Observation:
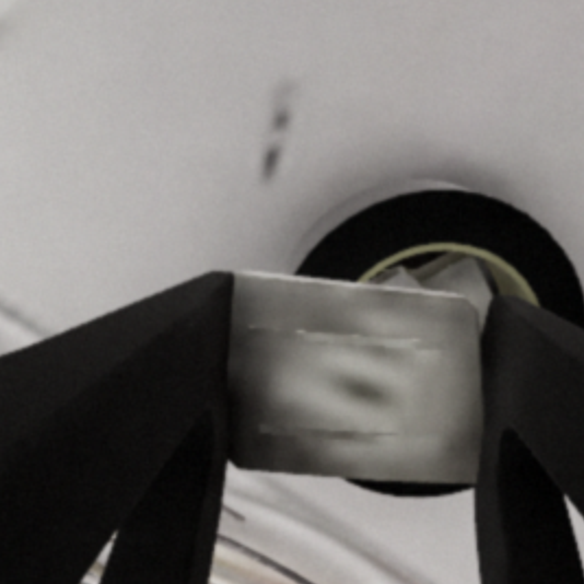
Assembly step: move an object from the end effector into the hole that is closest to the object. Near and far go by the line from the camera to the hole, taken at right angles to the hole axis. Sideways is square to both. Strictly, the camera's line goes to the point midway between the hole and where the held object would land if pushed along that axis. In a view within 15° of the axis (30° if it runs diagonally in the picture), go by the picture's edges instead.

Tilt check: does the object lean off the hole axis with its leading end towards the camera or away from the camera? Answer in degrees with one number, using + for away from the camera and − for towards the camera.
+11.8
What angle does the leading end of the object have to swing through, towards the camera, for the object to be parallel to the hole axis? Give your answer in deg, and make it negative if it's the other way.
+11.8
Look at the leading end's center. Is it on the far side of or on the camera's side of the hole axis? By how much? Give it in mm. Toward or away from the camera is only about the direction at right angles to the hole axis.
camera's side, 18 mm
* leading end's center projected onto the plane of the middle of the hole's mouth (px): (333, 298)
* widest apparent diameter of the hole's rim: 216 px
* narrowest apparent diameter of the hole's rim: 195 px
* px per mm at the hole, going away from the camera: 5.3
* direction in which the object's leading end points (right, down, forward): [-0.09, -0.02, 1.00]
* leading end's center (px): (356, 369)
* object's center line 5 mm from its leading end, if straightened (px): (362, 386)
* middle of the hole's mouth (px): (439, 357)
